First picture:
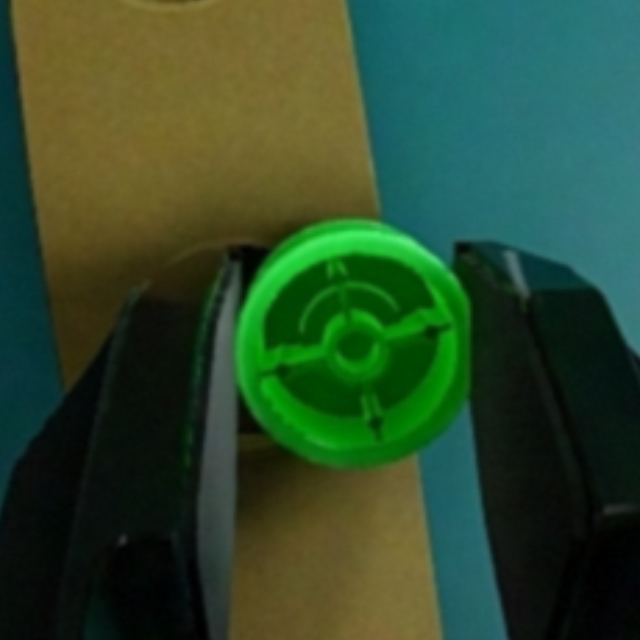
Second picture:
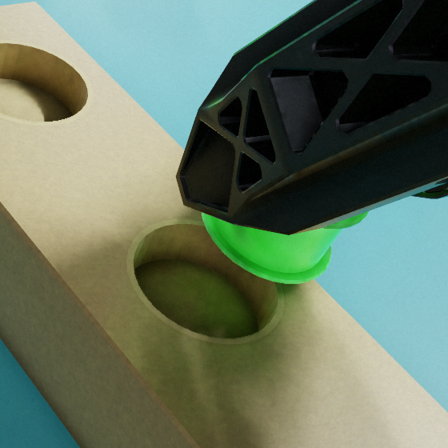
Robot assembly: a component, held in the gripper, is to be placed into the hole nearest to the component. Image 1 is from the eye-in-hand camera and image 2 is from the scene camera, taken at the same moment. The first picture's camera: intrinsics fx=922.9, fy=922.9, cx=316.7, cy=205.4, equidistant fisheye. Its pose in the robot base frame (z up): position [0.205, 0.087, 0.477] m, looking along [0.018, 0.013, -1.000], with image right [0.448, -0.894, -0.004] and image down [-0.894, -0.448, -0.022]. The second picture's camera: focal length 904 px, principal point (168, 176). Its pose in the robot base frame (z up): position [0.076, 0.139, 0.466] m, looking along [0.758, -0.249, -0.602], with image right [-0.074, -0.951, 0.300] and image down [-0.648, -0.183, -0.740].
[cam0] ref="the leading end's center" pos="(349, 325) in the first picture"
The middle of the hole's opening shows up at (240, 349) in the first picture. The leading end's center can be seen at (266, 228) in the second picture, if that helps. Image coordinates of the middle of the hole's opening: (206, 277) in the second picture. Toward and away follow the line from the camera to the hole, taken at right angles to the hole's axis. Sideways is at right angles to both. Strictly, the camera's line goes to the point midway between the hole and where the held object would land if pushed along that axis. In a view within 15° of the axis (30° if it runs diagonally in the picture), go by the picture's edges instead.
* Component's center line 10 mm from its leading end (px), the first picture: (354, 342)
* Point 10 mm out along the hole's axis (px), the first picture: (233, 360)
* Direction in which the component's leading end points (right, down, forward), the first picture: [-0.02, -0.06, 1.00]
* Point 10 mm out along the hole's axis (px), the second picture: (225, 238)
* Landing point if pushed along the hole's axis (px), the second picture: (255, 249)
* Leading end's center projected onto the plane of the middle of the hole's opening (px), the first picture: (348, 320)
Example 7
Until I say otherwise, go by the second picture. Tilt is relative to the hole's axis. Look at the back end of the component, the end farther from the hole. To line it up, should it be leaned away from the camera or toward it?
Away
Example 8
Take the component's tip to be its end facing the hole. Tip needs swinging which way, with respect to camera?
Toward the camera.
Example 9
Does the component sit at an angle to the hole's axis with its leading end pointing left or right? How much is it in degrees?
4 degrees left
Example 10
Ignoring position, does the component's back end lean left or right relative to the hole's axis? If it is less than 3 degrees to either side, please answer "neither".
Right
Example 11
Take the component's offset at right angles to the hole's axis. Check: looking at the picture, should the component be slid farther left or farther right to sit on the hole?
Farther left
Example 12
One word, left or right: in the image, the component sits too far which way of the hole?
right
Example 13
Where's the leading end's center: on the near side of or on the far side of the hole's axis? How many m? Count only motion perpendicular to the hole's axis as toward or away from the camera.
0.0135 m to the far side
